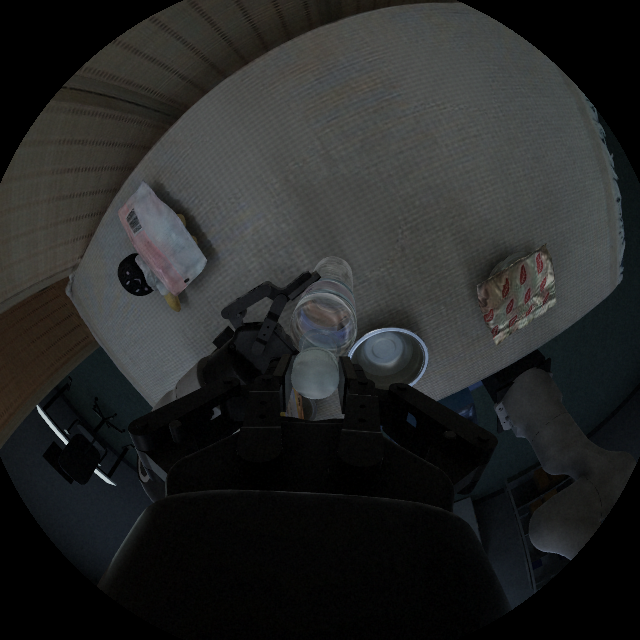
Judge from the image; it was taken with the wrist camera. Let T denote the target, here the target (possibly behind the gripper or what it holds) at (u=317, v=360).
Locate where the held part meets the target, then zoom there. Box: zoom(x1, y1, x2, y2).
zoom(260, 310, 360, 410)
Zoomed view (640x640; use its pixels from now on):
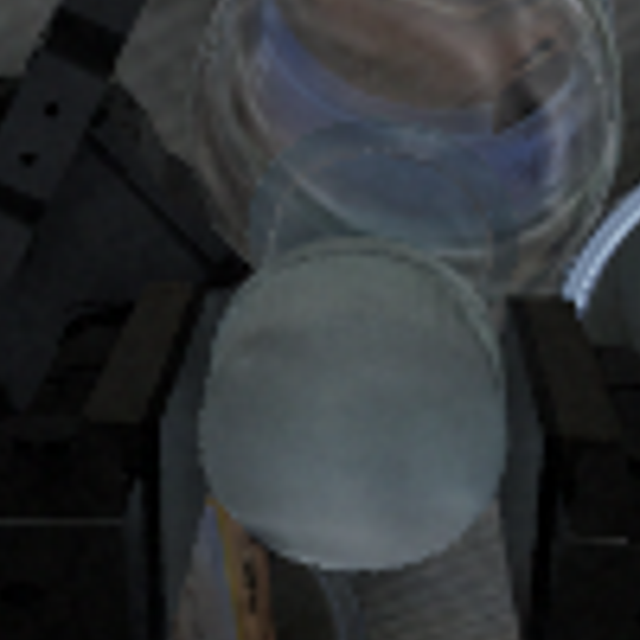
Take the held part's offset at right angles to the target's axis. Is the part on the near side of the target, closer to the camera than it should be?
No
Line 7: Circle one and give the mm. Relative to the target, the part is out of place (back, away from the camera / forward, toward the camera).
Back, away from the camera, 2 mm
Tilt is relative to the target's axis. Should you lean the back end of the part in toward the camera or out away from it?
away
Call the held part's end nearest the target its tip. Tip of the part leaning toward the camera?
No
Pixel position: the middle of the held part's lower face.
(357, 370)
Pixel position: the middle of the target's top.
(366, 325)
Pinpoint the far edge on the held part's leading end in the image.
(336, 491)
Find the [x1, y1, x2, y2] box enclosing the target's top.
[251, 227, 484, 414]
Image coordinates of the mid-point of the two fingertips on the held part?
(355, 403)
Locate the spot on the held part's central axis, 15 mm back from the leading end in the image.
(350, 444)
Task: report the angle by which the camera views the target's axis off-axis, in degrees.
37 degrees
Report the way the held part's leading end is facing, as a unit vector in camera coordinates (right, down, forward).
[0.02, -0.30, 0.95]
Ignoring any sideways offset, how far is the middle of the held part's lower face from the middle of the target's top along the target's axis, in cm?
0.5 cm
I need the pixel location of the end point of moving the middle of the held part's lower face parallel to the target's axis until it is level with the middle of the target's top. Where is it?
(362, 340)
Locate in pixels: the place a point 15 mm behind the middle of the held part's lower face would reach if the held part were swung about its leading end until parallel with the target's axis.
(340, 465)
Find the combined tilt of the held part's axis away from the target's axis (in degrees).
10 degrees
